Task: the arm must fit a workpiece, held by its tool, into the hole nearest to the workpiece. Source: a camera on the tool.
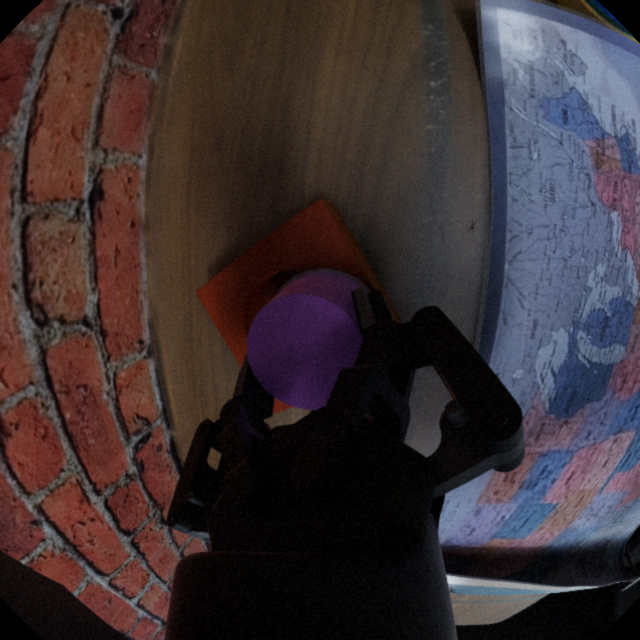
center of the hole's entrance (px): (292, 326)
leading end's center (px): (324, 327)
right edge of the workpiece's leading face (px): (383, 332)
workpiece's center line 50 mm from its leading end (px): (304, 354)
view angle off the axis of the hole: 29°
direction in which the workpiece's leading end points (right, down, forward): [0.21, -0.24, 0.95]
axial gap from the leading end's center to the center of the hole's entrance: 5.3 mm
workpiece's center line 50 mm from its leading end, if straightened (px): (297, 360)
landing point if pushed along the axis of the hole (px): (326, 324)
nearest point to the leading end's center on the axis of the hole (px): (289, 329)
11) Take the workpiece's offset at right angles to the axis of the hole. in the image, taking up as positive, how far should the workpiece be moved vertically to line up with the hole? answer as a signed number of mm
-3.8 mm
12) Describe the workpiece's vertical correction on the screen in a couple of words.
Move it down
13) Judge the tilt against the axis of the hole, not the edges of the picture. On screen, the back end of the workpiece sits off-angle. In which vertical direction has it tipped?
Up
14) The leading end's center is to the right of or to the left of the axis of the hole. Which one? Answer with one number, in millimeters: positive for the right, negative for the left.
24.5
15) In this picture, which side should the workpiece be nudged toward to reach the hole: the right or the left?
It should be nudged toward the left.
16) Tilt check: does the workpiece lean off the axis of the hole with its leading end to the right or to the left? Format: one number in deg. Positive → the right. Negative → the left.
-4
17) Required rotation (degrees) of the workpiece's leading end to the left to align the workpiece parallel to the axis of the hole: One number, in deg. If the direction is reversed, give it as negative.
-4
